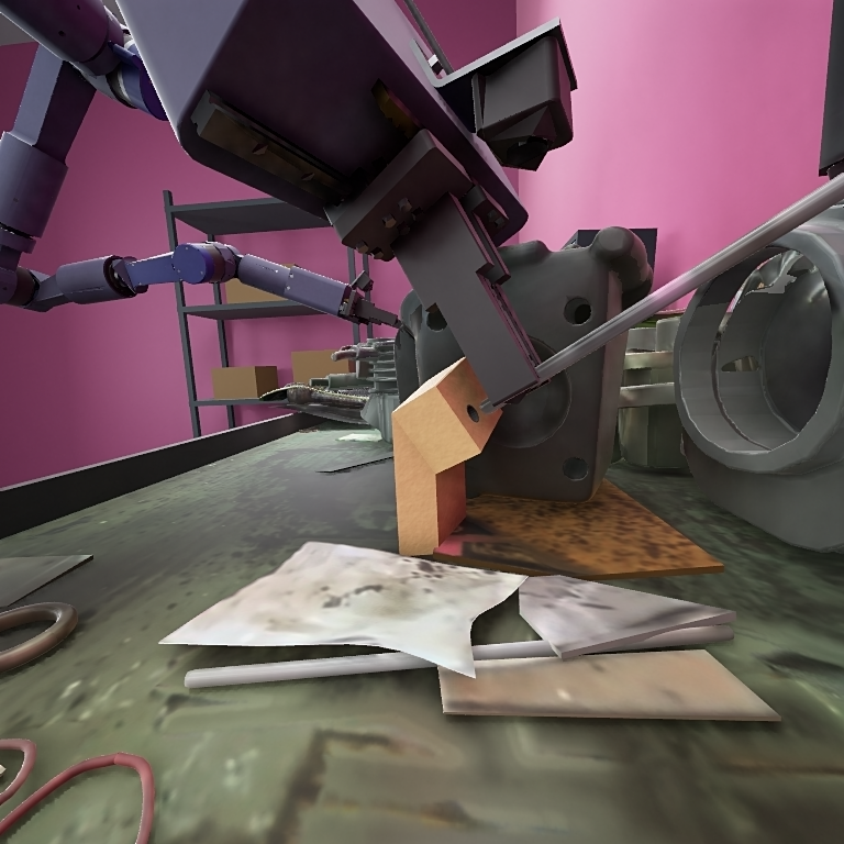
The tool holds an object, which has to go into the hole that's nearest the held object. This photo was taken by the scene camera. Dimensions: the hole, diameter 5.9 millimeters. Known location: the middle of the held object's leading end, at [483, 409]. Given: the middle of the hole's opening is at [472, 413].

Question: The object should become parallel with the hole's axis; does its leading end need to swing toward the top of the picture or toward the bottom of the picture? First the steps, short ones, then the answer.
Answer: Leading end at [483, 409]
50 mm back along its center line: [626, 320]
If it were straight, that would be at [631, 329]
The difference has a component of 10.1 px toward the top of the picture
At about 3.65 px/mm, that's 10.1 / 3.65 = 2.8 mm
Its back end leans asin(2.8 / 50) = 3° that way, so its leading end points toward the bottom of the picture
Answer: Up
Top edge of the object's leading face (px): [479, 402]
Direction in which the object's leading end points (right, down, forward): [-0.70, 0.47, 0.53]
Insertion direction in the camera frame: [-0.73, 0.42, 0.54]
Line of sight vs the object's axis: 66 deg
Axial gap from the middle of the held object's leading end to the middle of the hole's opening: 4.5 mm
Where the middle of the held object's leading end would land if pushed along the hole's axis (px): [473, 414]
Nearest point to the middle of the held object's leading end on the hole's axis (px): [483, 407]
